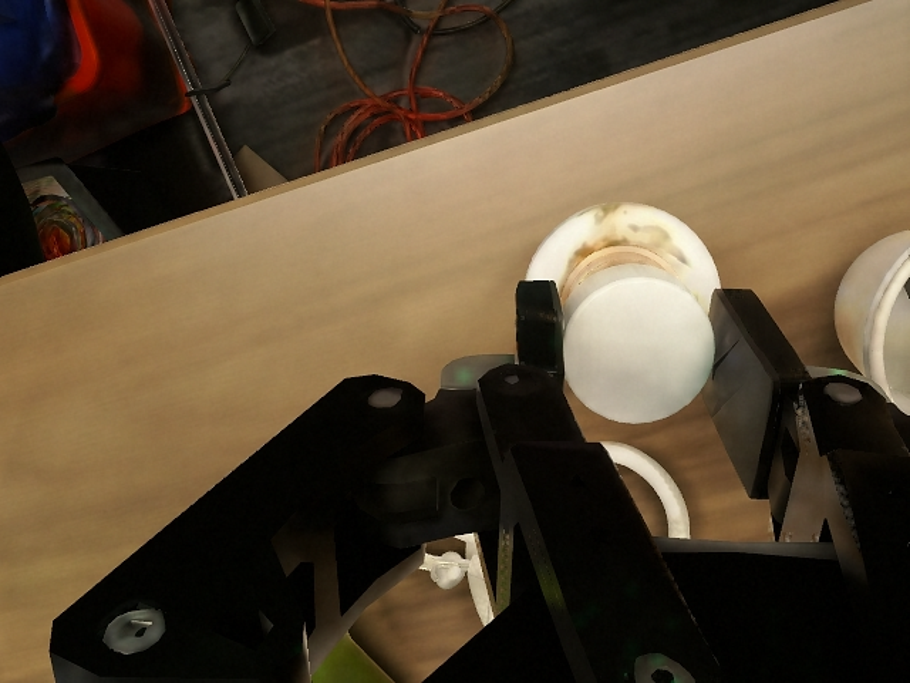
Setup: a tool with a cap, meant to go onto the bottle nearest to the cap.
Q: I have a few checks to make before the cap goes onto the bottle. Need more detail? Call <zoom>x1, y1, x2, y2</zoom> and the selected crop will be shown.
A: <zoom>510, 190, 790, 470</zoom>
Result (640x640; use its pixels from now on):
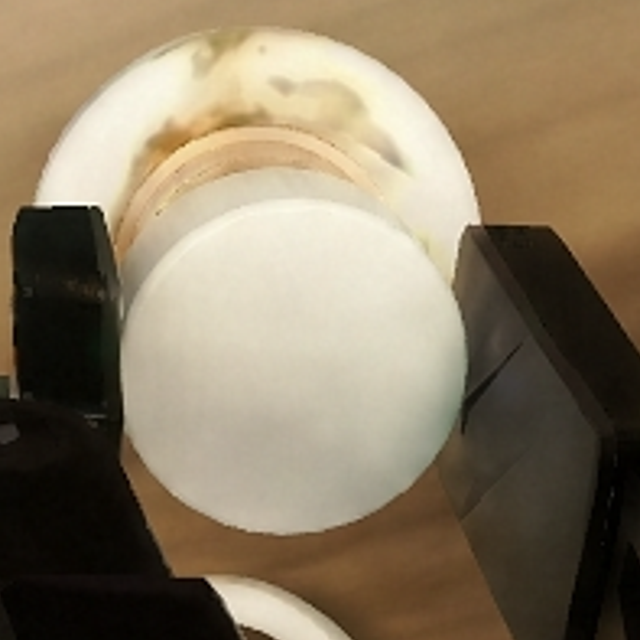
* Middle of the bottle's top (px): [262, 283]
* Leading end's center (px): [271, 333]
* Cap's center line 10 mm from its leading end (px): [289, 367]
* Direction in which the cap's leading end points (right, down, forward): [0.04, -0.26, 0.96]
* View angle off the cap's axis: 17°

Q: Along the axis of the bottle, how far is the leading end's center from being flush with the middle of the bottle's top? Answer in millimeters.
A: Can't tell exactly when looking along the axis: roughly 0 to 11 mm. A look from the side would help.
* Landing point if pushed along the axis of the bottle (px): [267, 319]
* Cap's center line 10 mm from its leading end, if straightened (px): [276, 353]
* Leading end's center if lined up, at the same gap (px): [265, 296]

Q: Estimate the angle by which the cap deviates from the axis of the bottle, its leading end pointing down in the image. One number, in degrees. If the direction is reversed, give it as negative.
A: -6

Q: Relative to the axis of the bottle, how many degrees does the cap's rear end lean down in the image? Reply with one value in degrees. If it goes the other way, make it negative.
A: 6

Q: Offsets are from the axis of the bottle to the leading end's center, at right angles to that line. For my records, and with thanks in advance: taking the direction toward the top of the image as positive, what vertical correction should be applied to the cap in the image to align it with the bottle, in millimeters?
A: +3.0 mm

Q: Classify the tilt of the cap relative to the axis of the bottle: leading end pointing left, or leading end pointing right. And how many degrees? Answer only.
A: Left, 6°

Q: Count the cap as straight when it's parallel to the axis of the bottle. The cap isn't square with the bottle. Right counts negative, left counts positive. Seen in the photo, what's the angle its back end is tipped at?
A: -6°

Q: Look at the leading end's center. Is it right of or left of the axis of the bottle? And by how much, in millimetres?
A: Right, 0.5 mm
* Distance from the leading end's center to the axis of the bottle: 3.0 mm
